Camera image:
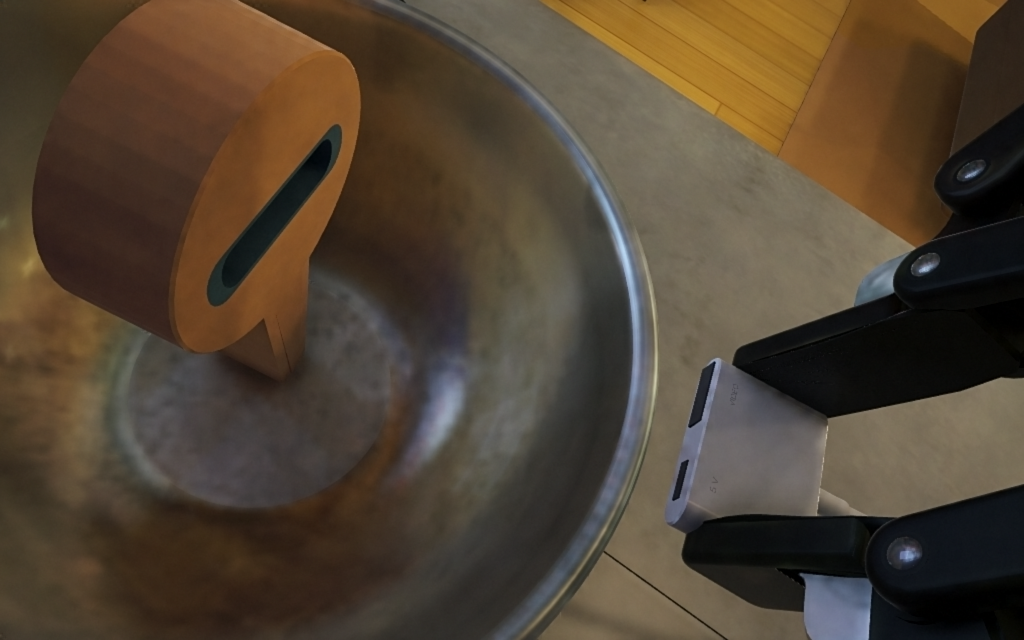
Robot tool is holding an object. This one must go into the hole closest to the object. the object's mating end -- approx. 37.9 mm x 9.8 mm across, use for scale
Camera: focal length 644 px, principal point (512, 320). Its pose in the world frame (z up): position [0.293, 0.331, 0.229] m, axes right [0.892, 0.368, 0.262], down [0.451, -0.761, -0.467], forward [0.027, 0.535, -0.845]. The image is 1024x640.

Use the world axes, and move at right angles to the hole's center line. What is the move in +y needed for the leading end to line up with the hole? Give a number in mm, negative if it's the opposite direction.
7

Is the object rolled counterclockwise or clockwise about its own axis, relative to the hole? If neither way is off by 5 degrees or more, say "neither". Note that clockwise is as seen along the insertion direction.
neither

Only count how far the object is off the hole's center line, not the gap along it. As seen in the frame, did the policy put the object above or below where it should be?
Below

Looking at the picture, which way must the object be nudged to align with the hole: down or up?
Up

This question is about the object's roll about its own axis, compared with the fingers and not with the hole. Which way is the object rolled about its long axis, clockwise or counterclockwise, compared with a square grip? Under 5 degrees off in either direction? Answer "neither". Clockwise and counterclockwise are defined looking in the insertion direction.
neither

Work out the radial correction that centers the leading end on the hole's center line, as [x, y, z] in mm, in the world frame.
[0.0, 6.8, -5.3]

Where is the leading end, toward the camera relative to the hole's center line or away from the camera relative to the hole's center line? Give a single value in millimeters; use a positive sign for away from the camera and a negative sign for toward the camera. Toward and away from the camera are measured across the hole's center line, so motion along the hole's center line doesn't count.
-8

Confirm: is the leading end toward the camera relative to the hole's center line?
Yes

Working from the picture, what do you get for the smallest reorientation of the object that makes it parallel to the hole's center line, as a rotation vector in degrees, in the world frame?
[0, 1, 0]

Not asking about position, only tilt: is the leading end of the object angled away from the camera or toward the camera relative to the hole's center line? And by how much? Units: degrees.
Away, 1 degree
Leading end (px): (689, 433)
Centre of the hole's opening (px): (281, 210)
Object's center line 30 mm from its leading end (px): (824, 500)
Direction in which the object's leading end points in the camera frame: [-0.90, -0.44, -0.01]
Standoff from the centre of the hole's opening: 94 mm
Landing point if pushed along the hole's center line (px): (260, 217)
